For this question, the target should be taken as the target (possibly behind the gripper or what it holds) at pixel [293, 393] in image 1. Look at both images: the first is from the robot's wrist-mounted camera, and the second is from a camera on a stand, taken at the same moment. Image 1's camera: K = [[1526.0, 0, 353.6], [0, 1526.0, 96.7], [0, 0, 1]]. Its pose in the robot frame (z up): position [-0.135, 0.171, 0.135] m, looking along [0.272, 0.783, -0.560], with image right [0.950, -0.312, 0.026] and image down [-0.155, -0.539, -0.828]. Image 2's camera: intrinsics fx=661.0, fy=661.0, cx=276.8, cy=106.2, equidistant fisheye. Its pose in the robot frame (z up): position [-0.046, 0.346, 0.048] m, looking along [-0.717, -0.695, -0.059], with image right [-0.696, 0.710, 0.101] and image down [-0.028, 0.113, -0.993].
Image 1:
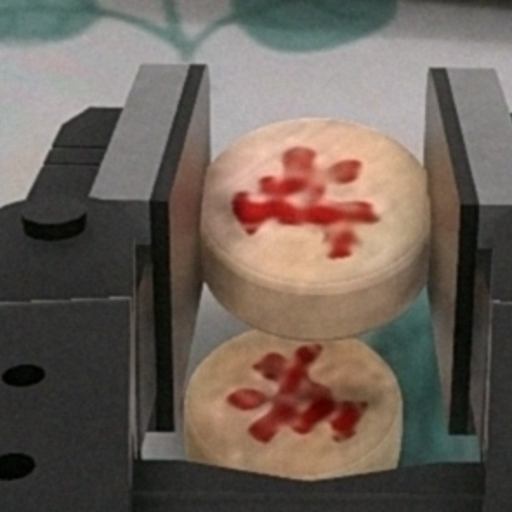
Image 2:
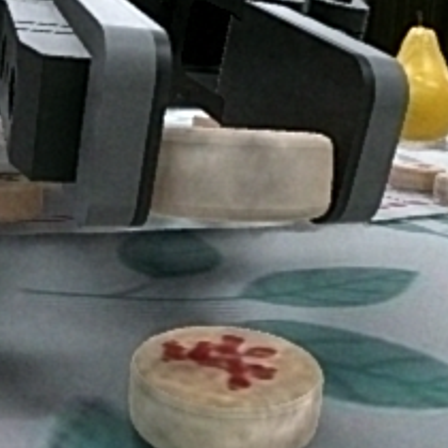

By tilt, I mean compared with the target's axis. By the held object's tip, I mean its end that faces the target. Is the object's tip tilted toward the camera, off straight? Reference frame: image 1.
No.
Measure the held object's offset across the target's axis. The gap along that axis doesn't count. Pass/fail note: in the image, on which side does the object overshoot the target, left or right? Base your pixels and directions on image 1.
Right
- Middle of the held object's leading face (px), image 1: (315, 257)
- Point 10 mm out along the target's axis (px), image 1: (293, 327)
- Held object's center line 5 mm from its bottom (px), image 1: (316, 224)
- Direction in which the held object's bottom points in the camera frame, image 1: [-0.02, 0.75, 0.66]
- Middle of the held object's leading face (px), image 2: (224, 210)
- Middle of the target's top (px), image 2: (228, 359)
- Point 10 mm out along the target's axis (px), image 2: (234, 287)
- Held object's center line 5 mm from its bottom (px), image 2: (226, 168)
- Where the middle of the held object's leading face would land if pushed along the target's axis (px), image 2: (212, 361)
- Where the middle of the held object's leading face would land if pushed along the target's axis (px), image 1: (313, 392)
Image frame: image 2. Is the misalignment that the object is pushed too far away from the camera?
No
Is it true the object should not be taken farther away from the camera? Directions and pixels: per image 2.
No
